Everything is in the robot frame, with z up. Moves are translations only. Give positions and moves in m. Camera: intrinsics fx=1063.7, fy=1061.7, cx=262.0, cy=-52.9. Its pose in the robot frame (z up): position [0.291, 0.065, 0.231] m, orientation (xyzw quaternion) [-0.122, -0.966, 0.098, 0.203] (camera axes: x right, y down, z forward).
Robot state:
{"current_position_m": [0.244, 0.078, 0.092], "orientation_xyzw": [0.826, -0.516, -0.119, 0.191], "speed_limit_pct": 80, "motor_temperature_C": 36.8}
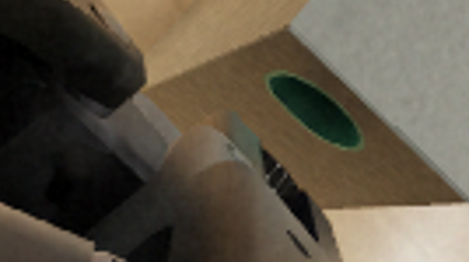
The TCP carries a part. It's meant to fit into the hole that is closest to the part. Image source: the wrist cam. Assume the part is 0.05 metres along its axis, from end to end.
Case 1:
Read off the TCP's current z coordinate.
0.092
